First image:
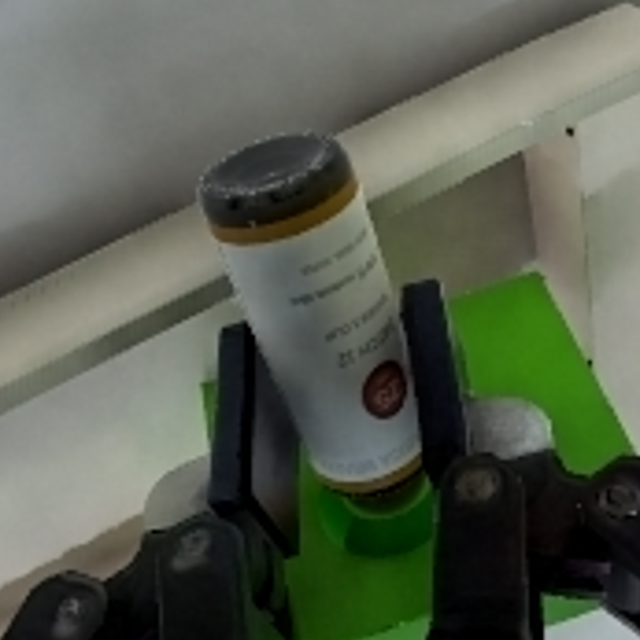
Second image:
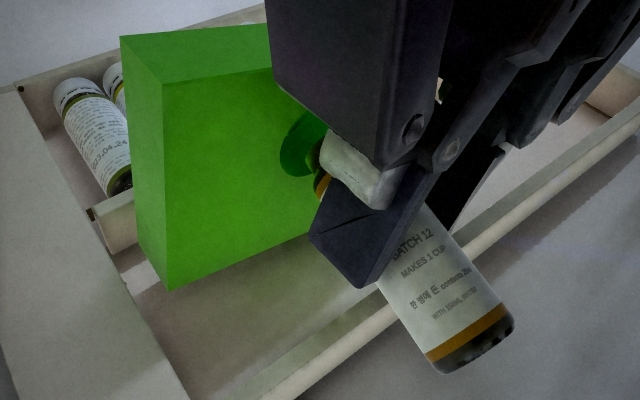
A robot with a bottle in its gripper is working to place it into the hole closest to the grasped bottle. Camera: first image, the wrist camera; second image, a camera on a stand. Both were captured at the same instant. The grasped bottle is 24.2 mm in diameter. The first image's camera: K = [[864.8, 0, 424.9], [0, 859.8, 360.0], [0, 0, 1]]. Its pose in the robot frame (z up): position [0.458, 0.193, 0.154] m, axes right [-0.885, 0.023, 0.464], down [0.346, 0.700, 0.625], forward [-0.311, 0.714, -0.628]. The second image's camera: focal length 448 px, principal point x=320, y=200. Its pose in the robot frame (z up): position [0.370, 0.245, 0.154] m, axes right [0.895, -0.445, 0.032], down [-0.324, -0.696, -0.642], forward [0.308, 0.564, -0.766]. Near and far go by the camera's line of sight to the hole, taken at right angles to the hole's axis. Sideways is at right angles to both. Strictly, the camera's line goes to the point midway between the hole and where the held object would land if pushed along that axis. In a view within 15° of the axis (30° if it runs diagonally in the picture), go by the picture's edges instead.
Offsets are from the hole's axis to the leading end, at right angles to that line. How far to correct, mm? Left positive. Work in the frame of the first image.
1 mm
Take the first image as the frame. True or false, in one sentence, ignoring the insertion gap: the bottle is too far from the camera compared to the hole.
False, it is not too far from the camera.
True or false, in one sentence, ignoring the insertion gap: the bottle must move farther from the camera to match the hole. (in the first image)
True, it must move farther from the camera.
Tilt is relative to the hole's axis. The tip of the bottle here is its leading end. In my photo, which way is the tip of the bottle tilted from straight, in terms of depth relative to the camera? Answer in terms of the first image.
Toward the camera
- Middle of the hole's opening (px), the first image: x=386, y=493
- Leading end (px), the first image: x=387, y=484
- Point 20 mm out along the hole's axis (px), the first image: x=362, y=440
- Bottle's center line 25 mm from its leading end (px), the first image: x=352, y=389
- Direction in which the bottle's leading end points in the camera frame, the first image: [0.23, 0.78, 0.59]
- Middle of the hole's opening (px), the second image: x=317, y=140
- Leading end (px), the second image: x=330, y=147
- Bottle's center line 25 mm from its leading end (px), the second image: x=377, y=211
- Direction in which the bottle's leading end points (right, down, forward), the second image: [-0.53, -0.78, 0.34]
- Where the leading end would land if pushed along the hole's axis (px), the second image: x=316, y=133
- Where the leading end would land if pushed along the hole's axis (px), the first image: x=395, y=502
